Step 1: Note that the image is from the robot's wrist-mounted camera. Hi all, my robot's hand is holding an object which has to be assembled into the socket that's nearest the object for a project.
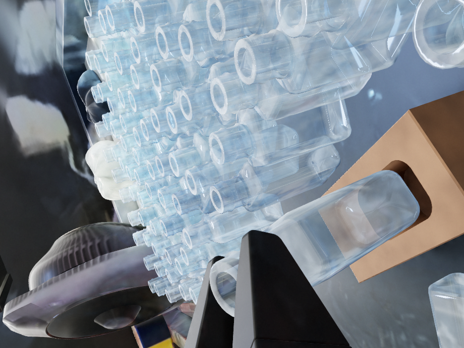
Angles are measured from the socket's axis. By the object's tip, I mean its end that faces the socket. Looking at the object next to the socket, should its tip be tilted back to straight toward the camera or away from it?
Its tip should be tilted back toward the camera.
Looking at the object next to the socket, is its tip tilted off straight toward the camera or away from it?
Its tip is tilted off away from the camera.
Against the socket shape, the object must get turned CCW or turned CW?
CCW
